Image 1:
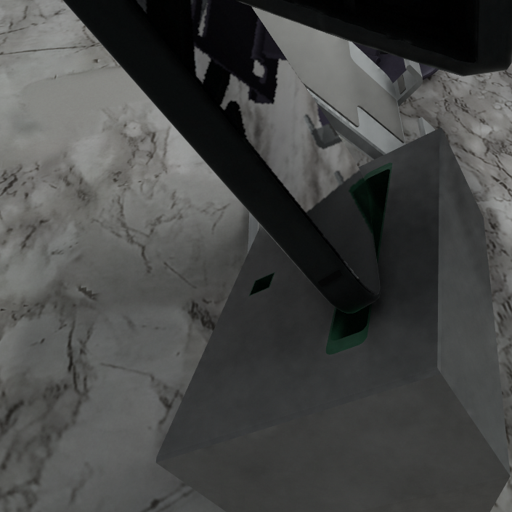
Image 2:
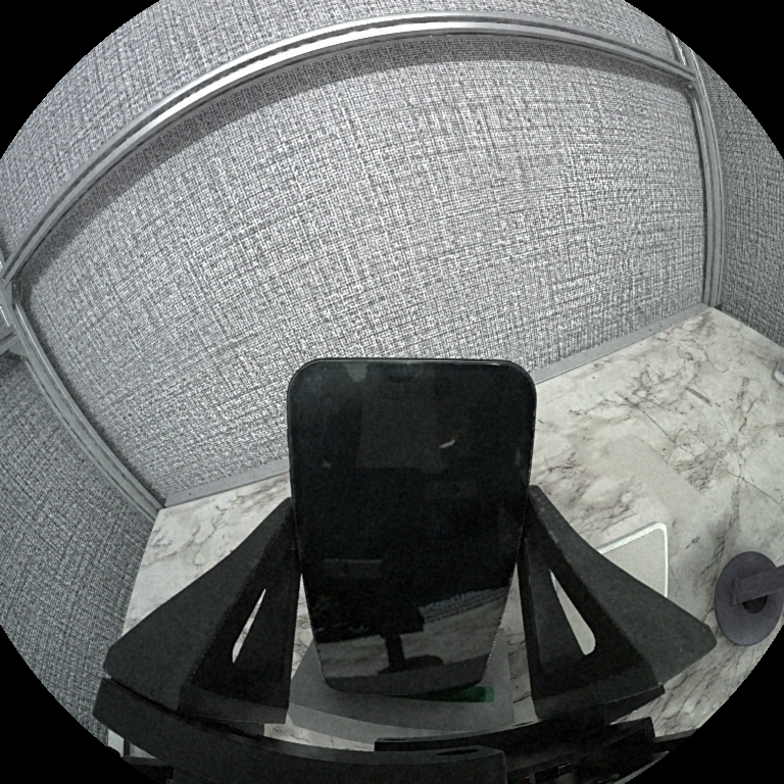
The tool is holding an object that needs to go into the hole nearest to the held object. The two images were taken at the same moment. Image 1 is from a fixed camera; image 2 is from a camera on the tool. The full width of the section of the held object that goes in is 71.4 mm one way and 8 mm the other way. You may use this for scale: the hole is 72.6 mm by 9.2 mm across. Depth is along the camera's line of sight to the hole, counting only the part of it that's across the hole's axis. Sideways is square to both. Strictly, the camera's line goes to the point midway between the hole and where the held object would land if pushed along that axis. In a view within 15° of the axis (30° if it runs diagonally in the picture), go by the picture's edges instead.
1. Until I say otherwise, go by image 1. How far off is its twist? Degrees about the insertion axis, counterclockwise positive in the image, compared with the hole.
+10
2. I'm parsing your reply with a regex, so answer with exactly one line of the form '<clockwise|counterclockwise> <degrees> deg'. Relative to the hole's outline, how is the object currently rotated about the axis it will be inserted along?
counterclockwise 10 deg
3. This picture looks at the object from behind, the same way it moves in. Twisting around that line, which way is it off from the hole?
Counterclockwise.
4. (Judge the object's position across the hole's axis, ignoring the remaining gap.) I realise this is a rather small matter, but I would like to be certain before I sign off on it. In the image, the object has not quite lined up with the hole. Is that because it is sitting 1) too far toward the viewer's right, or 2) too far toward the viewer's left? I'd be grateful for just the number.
2
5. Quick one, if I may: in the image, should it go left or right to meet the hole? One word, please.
right
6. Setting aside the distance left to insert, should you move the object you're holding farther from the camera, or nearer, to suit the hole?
Farther
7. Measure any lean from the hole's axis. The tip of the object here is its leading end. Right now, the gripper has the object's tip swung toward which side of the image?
Right
